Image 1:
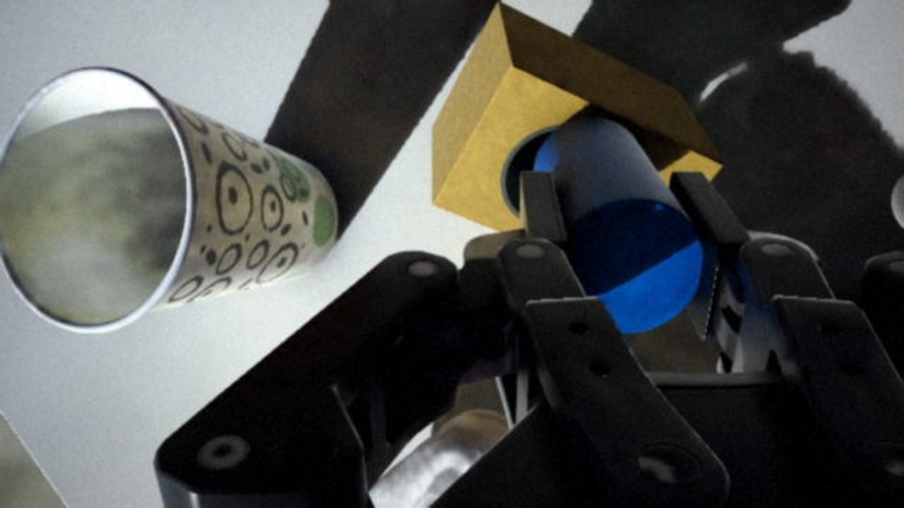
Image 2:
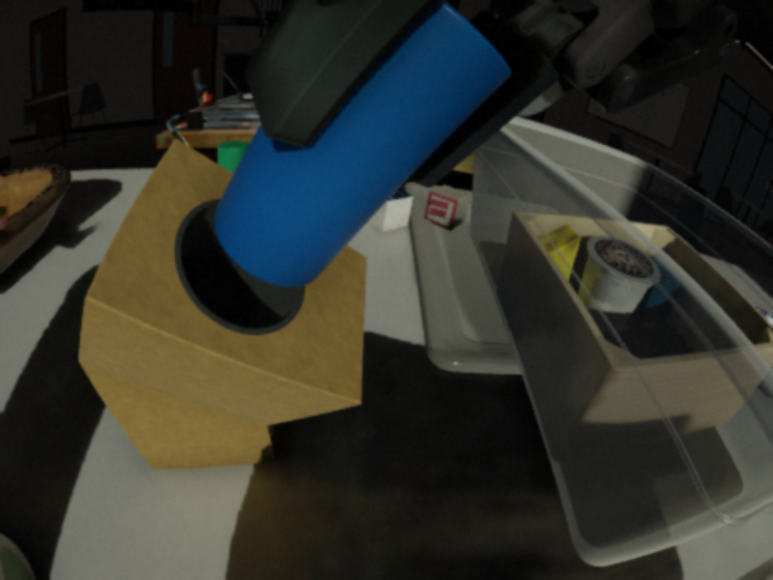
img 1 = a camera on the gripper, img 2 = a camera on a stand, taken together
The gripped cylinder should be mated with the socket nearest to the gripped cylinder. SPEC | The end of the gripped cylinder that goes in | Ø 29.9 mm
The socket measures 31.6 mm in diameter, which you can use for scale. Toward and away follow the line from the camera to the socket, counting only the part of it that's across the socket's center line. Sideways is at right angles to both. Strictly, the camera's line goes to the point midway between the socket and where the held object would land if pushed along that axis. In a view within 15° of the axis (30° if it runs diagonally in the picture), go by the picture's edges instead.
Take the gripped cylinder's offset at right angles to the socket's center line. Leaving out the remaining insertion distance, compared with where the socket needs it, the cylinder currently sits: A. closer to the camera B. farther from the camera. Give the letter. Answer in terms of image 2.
B

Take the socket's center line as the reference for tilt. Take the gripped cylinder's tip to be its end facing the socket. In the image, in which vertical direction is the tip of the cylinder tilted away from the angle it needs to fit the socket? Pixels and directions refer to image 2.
Down

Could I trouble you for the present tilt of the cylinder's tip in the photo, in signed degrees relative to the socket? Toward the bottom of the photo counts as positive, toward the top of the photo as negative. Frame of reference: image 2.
+10°
